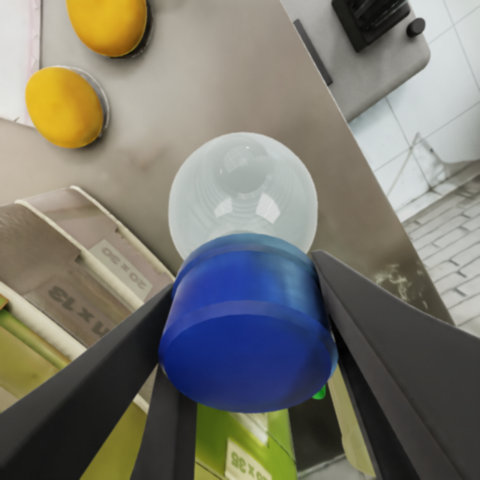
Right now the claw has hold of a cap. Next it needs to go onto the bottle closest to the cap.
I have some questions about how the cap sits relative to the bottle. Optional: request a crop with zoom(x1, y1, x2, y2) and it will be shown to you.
zoom(110, 150, 370, 410)
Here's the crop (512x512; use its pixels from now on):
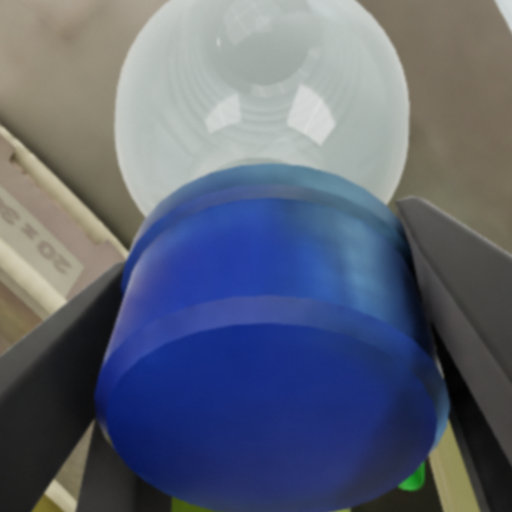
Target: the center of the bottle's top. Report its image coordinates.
(258, 228)
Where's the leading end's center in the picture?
(271, 284)
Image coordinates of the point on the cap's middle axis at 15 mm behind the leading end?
(270, 389)
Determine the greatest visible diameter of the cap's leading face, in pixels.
288
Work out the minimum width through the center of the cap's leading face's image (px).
211
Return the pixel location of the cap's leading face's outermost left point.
(129, 282)
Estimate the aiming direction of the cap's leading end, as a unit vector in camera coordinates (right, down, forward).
[0.03, -0.54, 0.84]
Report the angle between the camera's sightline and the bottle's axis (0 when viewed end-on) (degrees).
26
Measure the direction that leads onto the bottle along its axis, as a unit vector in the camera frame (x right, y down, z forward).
[0.02, -0.35, 0.94]
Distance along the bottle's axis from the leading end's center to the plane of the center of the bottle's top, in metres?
0.0265 m
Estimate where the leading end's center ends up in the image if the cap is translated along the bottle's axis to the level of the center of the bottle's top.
(269, 201)
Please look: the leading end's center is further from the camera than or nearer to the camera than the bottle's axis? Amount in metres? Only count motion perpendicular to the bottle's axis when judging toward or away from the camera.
0.0051 m nearer
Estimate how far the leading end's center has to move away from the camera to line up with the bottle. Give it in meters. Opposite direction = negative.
0.0051
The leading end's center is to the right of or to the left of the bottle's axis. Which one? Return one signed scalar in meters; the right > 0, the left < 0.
0.0018
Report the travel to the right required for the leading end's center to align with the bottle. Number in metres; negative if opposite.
-0.0018
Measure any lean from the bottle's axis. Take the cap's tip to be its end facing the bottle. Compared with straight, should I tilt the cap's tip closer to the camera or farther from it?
Farther from the camera.
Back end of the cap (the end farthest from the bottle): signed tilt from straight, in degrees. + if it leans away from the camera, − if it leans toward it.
12°
